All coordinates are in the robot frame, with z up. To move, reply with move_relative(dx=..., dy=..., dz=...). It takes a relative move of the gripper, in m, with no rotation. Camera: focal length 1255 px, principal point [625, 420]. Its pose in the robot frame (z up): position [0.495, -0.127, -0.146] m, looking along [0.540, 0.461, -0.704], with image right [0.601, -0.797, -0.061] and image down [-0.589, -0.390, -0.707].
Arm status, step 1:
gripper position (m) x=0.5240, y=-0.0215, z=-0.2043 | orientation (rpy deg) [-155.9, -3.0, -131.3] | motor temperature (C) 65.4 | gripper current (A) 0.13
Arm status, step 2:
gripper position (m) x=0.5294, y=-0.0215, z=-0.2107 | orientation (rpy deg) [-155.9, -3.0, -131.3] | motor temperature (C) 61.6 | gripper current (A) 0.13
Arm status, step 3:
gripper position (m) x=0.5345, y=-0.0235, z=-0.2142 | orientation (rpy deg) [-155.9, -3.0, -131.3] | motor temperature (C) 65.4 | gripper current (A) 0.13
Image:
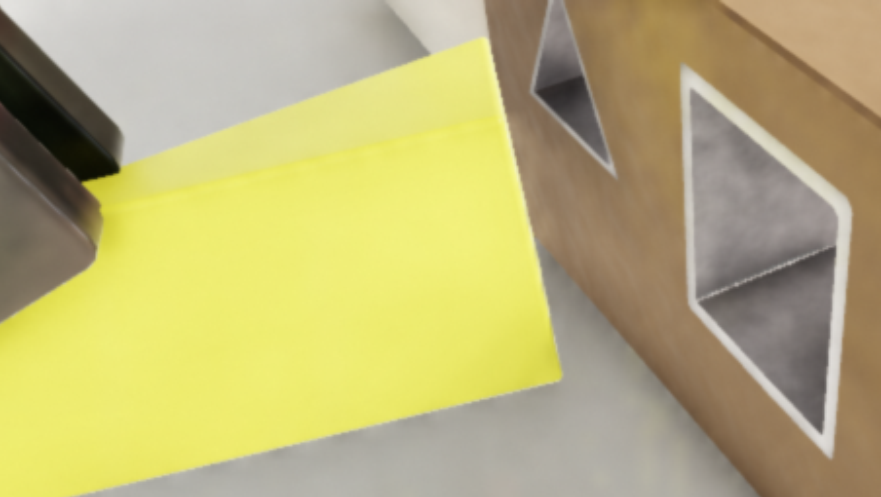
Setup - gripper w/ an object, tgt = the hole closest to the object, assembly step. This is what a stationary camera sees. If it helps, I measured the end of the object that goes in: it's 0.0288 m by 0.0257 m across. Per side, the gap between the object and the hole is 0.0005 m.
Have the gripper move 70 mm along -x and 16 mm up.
move_relative(dx=-0.0700, dy=0.0000, dz=0.0160)
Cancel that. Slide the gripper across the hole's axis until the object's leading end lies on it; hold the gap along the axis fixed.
move_relative(dx=-0.0050, dy=-0.0110, dz=-0.0086)
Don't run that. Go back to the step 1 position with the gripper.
move_relative(dx=-0.0105, dy=0.0020, dz=0.0099)
